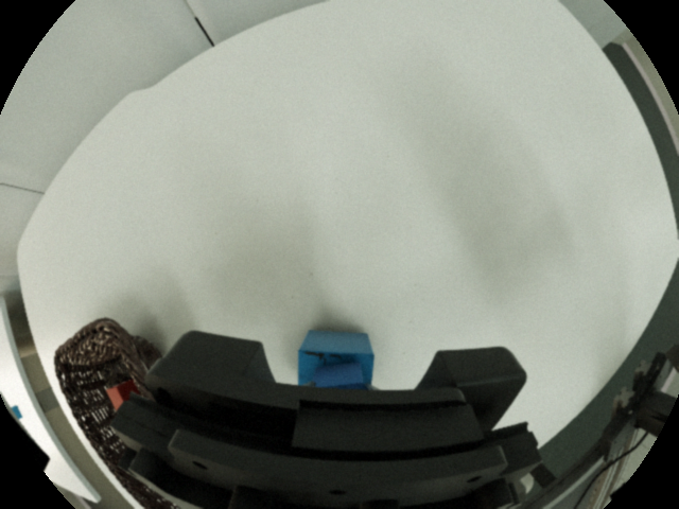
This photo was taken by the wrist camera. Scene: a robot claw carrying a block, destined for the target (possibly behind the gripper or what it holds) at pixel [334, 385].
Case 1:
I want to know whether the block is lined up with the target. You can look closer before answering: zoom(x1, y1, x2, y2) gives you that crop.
zoom(270, 310, 410, 450)
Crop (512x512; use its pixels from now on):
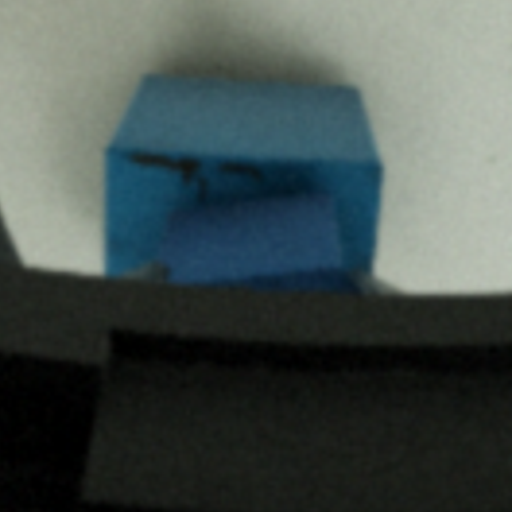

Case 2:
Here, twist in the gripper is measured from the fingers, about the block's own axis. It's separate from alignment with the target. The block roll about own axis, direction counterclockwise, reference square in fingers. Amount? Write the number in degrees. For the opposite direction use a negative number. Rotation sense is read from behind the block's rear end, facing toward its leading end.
+12

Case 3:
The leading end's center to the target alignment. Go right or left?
left

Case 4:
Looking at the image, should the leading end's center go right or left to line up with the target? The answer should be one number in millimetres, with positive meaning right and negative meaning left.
-4

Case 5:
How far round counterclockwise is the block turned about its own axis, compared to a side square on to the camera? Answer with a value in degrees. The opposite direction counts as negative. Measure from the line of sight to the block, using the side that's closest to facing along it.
+10

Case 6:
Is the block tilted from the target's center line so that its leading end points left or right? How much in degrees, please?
0°

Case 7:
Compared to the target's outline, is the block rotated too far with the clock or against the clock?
against

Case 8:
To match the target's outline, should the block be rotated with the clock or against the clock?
with

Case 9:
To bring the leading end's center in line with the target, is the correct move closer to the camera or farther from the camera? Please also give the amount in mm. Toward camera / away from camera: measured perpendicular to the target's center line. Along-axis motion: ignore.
farther, 2 mm

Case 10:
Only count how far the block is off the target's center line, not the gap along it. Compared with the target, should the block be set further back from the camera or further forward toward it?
Further back

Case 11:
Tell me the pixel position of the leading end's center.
[260, 270]

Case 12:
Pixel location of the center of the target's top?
[237, 278]

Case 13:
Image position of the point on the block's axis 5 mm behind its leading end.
[260, 283]

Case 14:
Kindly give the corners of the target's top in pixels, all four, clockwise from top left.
[103, 147], [385, 164], [360, 388], [102, 372]

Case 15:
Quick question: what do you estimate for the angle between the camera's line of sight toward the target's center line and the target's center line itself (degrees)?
29°

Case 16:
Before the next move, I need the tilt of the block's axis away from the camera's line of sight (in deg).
29°

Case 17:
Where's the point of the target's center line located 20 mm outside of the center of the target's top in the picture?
[232, 334]

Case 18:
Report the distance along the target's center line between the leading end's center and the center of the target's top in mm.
0 mm

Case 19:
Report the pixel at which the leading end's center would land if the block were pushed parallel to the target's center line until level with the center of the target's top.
[260, 269]

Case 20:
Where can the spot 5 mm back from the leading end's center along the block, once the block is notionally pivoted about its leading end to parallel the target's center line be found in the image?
[260, 283]
